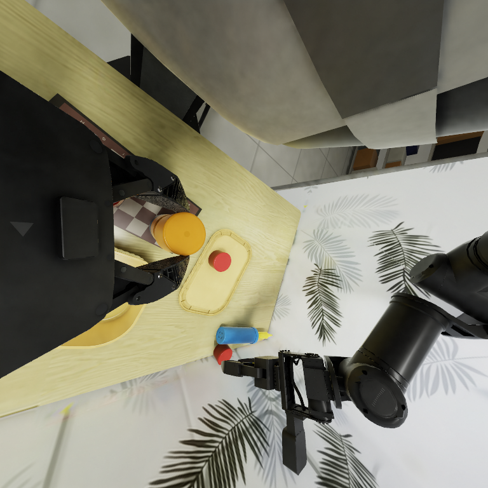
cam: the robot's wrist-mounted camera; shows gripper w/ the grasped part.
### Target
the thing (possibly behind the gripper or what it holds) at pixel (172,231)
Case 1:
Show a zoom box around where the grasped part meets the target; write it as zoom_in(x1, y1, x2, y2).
zoom_in(120, 180, 220, 280)
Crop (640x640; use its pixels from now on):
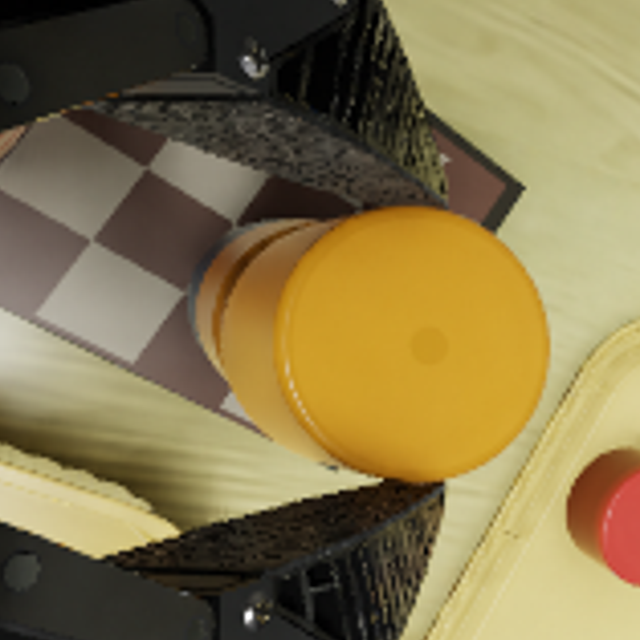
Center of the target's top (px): (337, 329)
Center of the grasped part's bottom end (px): (357, 344)
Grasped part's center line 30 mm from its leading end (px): (414, 345)
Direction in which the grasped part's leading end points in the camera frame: [-0.70, -0.06, 0.71]

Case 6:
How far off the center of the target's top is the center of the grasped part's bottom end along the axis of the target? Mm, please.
Hard to tell when looking along the axis: about 28 to 56 mm. A side view would settle it.
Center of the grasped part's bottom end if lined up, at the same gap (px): (377, 348)
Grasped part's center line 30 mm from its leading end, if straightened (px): (396, 363)
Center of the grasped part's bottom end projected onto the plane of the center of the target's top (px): (319, 326)

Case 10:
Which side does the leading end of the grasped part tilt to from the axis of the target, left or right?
Left

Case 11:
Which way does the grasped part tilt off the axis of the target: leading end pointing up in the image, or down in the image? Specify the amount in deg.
Down, 6 deg

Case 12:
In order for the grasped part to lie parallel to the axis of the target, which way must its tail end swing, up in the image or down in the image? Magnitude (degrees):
Down, 6 deg

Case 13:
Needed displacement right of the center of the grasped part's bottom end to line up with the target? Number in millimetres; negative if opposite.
4

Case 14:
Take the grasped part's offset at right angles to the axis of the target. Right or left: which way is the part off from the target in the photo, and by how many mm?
Left, 4 mm
